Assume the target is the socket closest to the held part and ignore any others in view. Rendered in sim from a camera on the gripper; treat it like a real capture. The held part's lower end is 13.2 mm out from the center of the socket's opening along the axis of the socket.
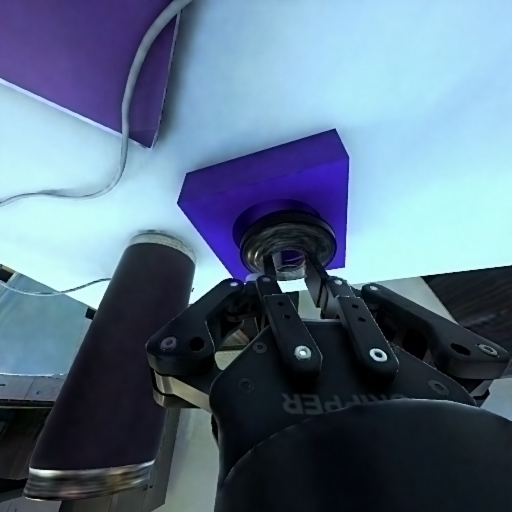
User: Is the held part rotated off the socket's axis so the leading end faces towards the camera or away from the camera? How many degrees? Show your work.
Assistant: If it were straight, the held part would be seen about 50° from end-on
It's seen about 49° from end-on
Its back end leans 50 - 49 = 1° towards the camera, so its leading end points away from the camera
=> Away, 1°
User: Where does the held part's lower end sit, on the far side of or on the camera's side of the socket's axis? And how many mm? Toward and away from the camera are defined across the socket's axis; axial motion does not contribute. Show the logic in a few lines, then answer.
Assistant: Leading end at [285, 241], socket at [277, 235]
Gap along the axis ≈ 13.2 mm
Pushed straight in, it lands at [284, 230]
Its miss has a component of 4.4 px towards the camera
Scale that way ≈ 0.76 px/mm
Offset = 4.4 / 0.76 = 5.8 mm
=> Camera's side, 5.8 mm
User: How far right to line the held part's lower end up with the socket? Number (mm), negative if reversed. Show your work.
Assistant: Leading end at [285, 241], socket at [277, 235]
Gap along the axis ≈ 13.2 mm
Pushed straight in, it lands at [284, 230]
Its miss has a component of 7.4 px right
Scale that way ≈ 1.13 px/mm
Offset = 7.4 / 1.13 = 6.5 mm
=> -6.5
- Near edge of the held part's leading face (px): [283, 209]
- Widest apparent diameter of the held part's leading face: 84 px
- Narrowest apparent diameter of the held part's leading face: 55 px
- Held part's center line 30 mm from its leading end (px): [289, 271]
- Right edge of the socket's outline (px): [324, 230]
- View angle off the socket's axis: 48°
